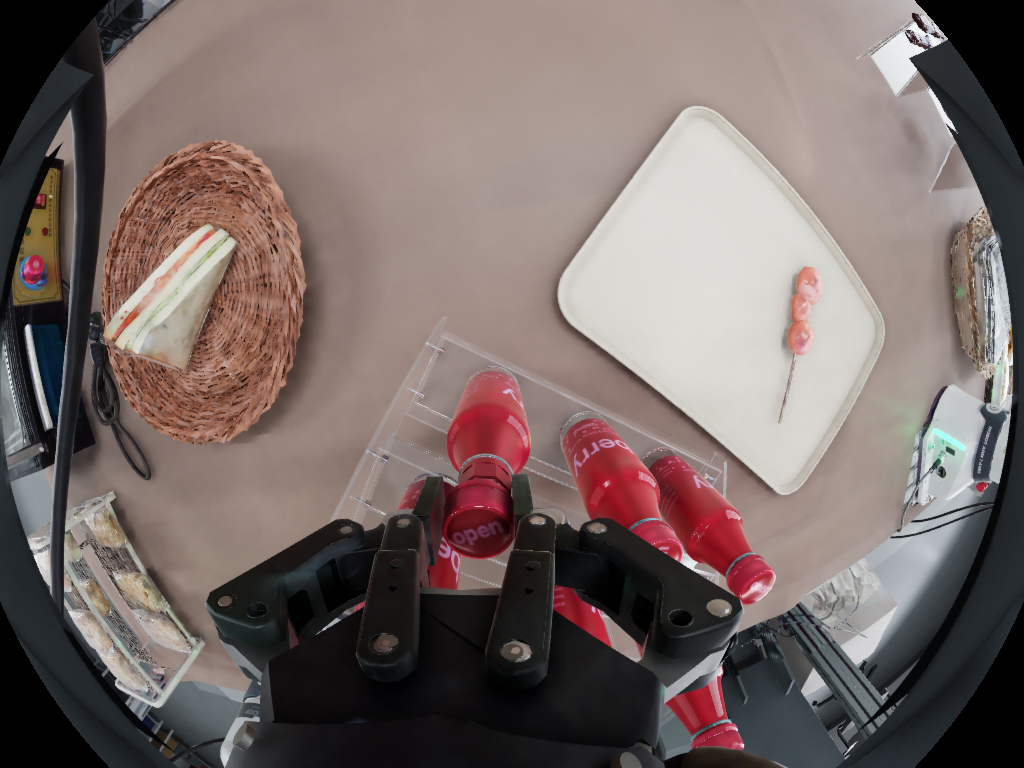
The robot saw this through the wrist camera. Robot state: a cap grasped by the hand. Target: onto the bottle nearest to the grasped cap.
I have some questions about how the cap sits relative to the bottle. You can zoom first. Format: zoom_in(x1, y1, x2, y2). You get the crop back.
zoom_in(420, 440, 530, 550)
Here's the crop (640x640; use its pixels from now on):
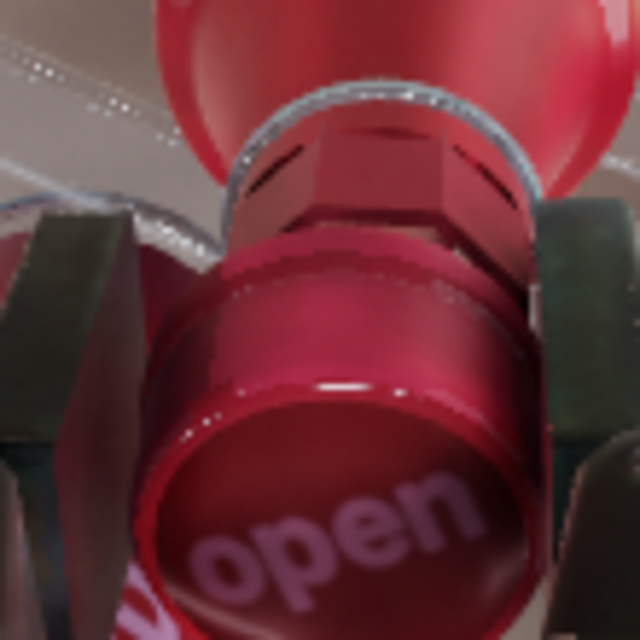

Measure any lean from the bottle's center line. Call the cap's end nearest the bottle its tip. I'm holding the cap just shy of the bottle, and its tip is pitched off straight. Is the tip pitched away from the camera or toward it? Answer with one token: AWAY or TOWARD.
TOWARD

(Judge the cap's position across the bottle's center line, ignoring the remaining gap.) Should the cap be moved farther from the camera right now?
No

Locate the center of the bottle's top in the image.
(372, 344)

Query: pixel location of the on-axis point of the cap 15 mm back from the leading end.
(340, 526)

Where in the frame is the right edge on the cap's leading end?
(550, 413)

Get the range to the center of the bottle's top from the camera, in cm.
16.4 cm

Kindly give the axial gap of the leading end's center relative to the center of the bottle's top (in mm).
3.3 mm

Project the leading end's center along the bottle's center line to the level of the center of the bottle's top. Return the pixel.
(349, 376)

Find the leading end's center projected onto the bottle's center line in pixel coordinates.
(371, 367)
